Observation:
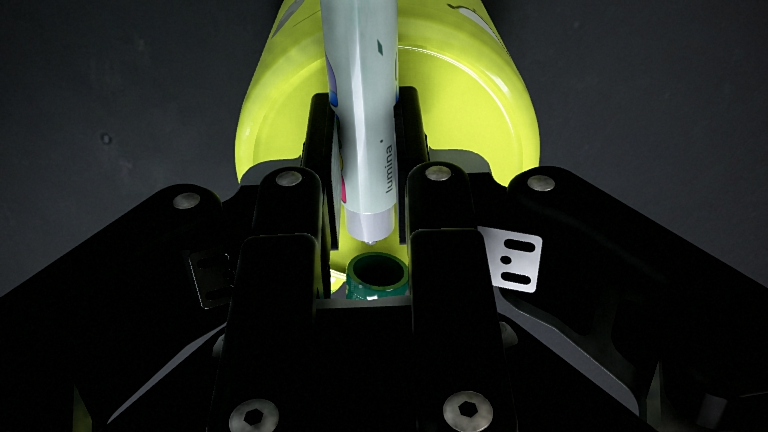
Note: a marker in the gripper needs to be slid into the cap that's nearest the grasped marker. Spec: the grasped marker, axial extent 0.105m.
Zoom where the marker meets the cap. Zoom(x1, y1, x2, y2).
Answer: zoom(250, 0, 560, 310)
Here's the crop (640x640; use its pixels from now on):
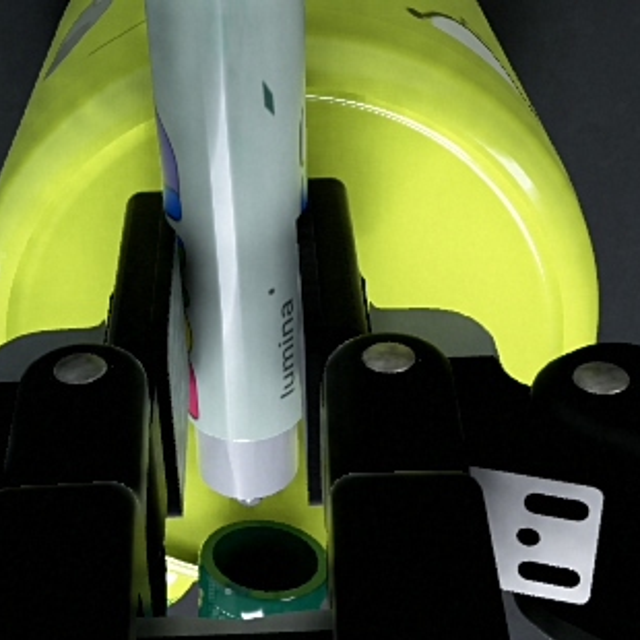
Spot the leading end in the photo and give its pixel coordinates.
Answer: (249, 501)
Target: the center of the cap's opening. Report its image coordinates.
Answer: (265, 557)
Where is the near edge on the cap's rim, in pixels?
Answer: (261, 591)
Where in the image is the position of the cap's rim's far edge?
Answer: (269, 526)
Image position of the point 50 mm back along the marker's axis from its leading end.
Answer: (233, 195)
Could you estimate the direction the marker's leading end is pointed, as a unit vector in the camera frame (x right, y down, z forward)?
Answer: [0.02, 0.72, 0.69]
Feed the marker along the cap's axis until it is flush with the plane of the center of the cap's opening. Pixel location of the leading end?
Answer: (244, 543)
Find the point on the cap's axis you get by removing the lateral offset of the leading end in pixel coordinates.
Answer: (271, 515)
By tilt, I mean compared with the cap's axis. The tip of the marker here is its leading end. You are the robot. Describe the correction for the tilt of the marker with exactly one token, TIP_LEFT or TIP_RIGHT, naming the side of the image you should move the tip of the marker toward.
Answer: TIP_LEFT
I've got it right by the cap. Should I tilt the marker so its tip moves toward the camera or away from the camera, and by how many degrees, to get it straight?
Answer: Tip toward the camera, 12°
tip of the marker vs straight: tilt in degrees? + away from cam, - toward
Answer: +12°
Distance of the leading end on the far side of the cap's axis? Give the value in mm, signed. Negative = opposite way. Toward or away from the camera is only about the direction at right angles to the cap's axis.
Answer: 2.7
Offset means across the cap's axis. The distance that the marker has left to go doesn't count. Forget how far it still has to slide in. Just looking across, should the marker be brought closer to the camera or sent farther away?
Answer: closer
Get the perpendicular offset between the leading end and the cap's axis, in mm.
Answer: 4.2 mm
